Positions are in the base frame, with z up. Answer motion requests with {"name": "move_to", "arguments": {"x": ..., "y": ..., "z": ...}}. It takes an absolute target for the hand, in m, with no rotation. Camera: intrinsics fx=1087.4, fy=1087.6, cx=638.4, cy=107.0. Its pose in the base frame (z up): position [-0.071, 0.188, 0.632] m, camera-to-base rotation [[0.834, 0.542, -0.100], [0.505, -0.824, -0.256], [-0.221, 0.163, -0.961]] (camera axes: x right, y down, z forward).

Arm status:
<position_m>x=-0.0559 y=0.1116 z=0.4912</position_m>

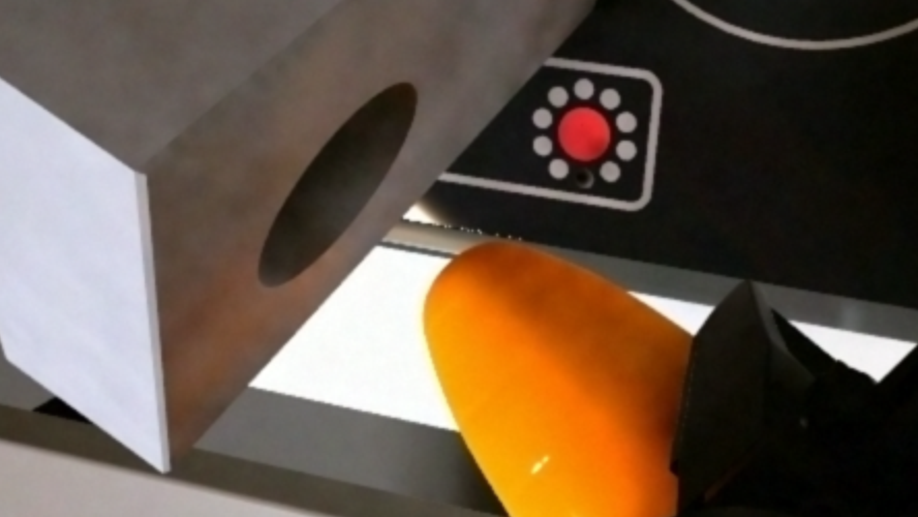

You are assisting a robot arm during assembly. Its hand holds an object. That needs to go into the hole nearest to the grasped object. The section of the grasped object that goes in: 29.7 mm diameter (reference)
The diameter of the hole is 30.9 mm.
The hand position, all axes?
x=-0.0559 y=0.1116 z=0.4912

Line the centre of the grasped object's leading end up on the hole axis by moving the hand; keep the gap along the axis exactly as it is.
{"name": "move_to", "arguments": {"x": -0.0559, "y": 0.1184, "z": 0.5024}}

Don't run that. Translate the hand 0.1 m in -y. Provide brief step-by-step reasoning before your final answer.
Now at x=-0.0559 y=0.1116 z=0.4912
Move by x=0.0000 y=-0.1000 z=0.0000
x: -0.0559 + 0.0000 = -0.0559
y: 0.1116 - 0.1000 = 0.0116
z: 0.4912 + 0.0000 = 0.4912
=> {"name": "move_to", "arguments": {"x": -0.0559, "y": 0.0116, "z": 0.4912}}
